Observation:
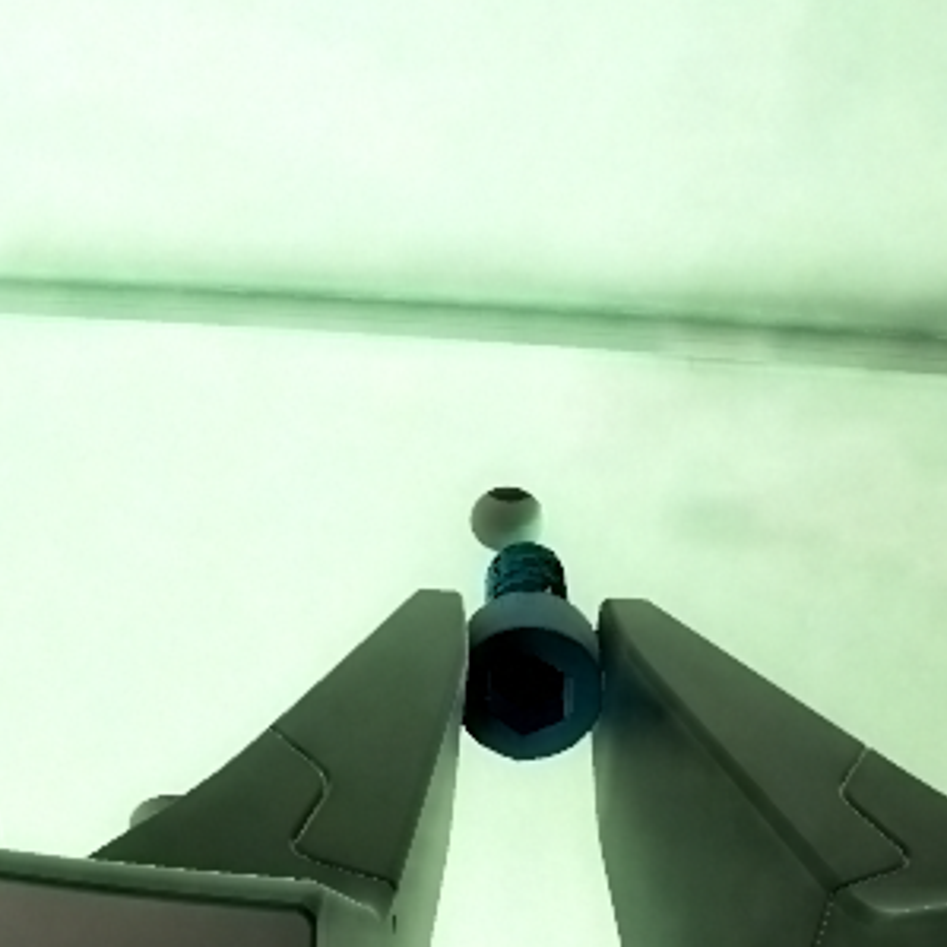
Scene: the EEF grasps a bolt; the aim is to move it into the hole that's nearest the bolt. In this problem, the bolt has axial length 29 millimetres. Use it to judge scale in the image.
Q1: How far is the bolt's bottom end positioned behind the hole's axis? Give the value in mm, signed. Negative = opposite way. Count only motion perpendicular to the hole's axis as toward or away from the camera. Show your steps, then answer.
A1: Leading end at [525, 576], hole at [507, 520]
Gap along the axis ≈ 21.2 mm
Pushed straight in, it lands at [527, 487]
Its miss has a component of 33.7 px toward the viewer
Scale that way ≈ 7.38 px/mm
Offset = 33.7 / 7.38 = 4.6 mm
=> -4.6
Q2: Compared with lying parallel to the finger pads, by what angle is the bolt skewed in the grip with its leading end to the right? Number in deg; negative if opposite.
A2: +4
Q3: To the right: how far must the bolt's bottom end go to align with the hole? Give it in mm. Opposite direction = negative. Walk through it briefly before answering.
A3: Leading end at [525, 576], hole at [507, 520]
Gap along the axis ≈ 21.2 mm
Pushed straight in, it lands at [527, 487]
Its miss has a component of 18.7 px to the right
Scale that way ≈ 8.25 px/mm
Offset = 18.7 / 8.25 = 2.3 mm
=> -2.3
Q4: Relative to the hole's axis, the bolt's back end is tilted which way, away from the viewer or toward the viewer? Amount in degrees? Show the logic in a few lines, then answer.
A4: If it were straight, the bolt would be seen about 30° from end-on
It's seen about 21° from end-on
Its back end leans 30 - 21 = 9° toward the viewer, so its leading end points away from the viewer
=> Toward, 9 degrees
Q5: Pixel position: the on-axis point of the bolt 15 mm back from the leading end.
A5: [525, 635]
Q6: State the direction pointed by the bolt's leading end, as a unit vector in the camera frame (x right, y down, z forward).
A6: [0.14, -0.23, 0.96]
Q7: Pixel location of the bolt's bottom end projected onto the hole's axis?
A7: [502, 612]
